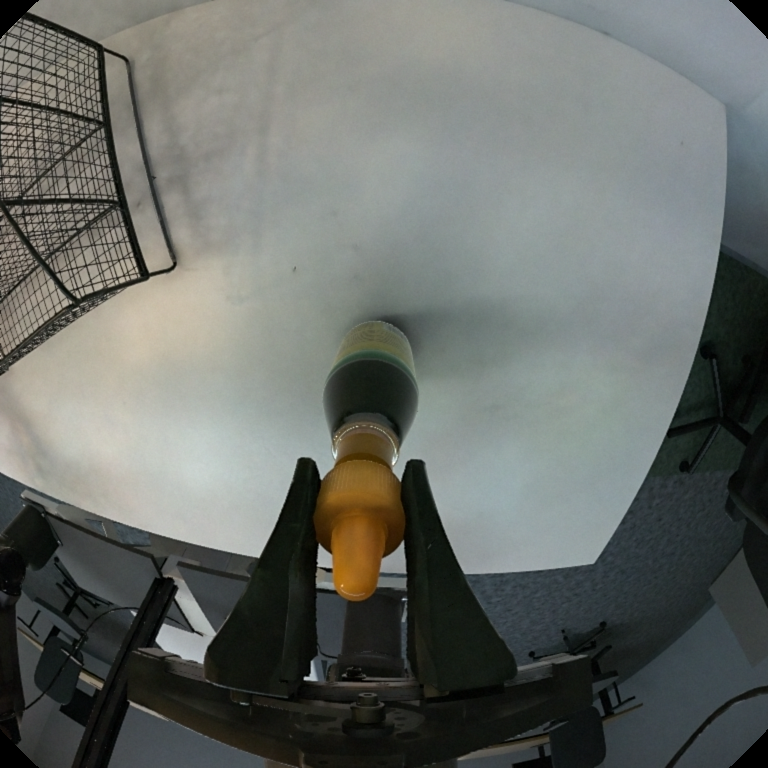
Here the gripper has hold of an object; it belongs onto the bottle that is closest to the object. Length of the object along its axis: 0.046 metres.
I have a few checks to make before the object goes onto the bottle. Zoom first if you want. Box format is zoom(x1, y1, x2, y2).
zoom(170, 360, 450, 640)
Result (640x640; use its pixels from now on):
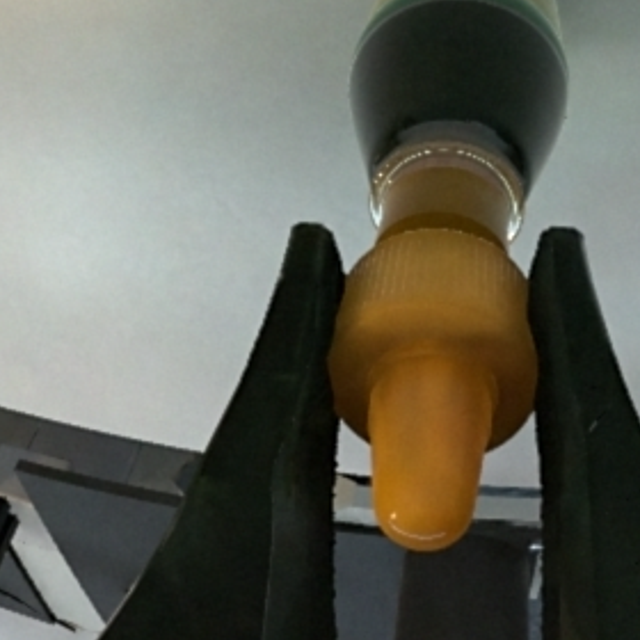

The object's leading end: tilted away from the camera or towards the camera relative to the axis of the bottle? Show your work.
Leading end at (437, 313)
30 mm back along its center line: (428, 440)
If it were straight, that would be at (422, 465)
The difference has a component of 22.7 px towards the camera
At about 4.58 px/mm, that's 22.7 / 4.58 = 5.0 mm
Its tail end leans asin(5.0 / 30) = 10° that way, so its leading end points away from the camera
Answer: Away

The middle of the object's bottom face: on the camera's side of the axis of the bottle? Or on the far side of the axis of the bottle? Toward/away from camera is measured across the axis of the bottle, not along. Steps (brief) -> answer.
Leading end at (437, 313), bottle at (440, 268)
Gap along the axis ≈ 18.7 mm
Pushed straight on, it lands at (444, 241)
Its miss has a component of 26.7 px towards the camera
Scale that way ≈ 4.36 px/mm
Offset = 26.7 / 4.36 = 6.1 mm
Answer: Camera's side

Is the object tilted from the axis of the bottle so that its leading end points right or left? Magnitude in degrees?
1 deg left
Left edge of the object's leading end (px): (339, 303)
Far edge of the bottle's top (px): (435, 319)
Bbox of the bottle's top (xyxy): [369, 211, 510, 319]
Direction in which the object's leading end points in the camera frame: [-0.02, -0.26, 0.97]
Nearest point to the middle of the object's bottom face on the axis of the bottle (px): (433, 340)
